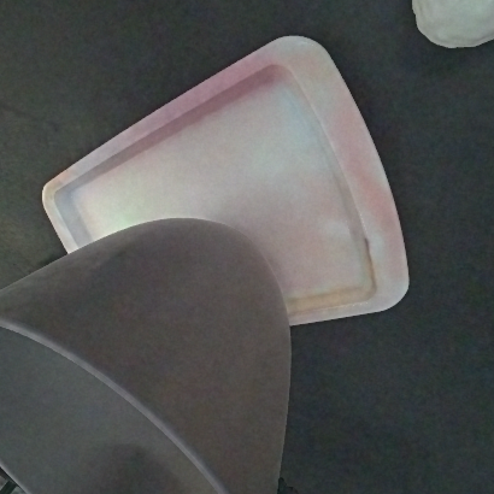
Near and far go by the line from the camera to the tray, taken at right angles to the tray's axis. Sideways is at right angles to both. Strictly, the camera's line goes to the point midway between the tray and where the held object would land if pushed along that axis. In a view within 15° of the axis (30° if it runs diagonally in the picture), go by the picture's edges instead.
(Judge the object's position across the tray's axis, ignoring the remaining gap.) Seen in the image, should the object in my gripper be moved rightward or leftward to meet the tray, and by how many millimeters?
Leftward, 26.3 mm

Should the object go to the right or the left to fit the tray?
It should go to the left.

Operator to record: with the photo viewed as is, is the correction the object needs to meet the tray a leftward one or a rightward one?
Leftward

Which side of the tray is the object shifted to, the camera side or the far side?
The far side, 6.9 mm.

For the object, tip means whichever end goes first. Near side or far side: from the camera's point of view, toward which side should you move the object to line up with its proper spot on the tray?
Near side
